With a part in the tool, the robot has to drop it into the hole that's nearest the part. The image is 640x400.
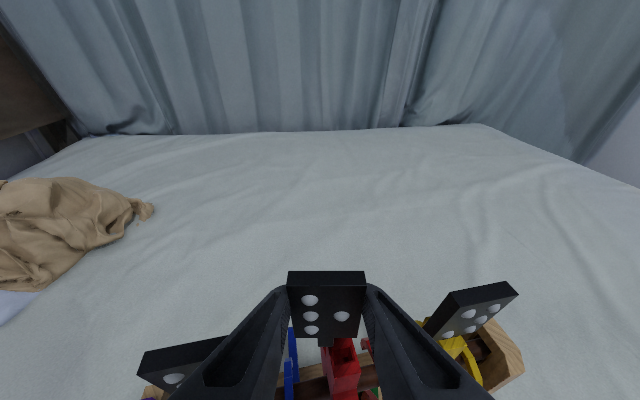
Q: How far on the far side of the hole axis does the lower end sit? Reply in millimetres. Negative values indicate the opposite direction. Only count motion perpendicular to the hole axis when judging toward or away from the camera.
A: 2

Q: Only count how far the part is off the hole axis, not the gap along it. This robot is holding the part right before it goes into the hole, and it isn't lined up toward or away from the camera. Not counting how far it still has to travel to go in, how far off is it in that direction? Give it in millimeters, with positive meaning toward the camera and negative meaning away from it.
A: -2 mm

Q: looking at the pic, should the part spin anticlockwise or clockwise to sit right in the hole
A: anticlockwise

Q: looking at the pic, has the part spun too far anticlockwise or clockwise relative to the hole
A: clockwise

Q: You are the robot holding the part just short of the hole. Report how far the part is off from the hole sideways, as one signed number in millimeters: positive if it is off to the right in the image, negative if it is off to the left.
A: -10 mm

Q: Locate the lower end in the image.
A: [325, 343]

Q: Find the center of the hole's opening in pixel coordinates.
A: [343, 354]

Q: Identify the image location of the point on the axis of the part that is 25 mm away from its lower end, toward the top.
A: [325, 320]

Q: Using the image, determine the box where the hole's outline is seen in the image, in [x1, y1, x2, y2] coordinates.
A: [332, 345, 354, 364]

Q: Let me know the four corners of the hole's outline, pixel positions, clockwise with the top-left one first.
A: [332, 349], [350, 345], [354, 360], [335, 364]

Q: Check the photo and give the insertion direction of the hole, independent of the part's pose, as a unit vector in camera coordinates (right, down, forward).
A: [0.00, 0.82, 0.58]

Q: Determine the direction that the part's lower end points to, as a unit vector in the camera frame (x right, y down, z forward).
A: [0.01, 0.82, 0.57]

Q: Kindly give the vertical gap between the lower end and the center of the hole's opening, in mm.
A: 3 mm

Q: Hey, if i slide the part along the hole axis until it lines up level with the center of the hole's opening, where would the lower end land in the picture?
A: [325, 346]

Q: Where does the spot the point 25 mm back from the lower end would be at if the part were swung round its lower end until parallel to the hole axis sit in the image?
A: [326, 320]
